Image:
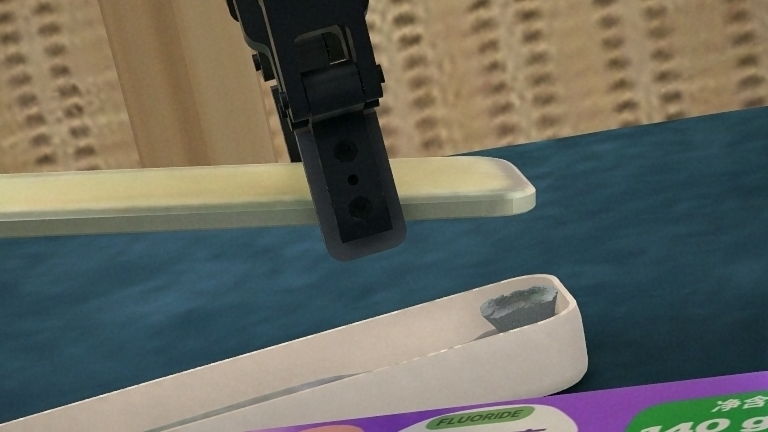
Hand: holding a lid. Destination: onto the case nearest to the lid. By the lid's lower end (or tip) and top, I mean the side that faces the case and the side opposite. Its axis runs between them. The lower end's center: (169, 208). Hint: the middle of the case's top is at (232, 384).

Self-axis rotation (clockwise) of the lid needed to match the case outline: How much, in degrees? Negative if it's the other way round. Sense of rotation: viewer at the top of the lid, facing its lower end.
0
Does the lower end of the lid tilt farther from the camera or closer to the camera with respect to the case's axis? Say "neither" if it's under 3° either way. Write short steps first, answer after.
Lower end at (169, 208)
10 mm back along its center line: (168, 173)
If it were straight, that would be at (159, 174)
The difference has a component of 0.1 px farther from the camera
At about 0.84 px/mm, that's 0.1 / 0.84 = 0.1 mm
Its top leans asin(0.1 / 10) = 1° that way, so its lower end points closer to the camera
=> neither
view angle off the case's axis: 73°
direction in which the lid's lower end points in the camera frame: [0.01, 0.97, 0.23]
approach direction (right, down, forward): [0.24, 0.93, 0.26]
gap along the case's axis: 52.9 mm
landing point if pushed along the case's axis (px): (218, 385)
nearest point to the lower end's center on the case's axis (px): (183, 206)
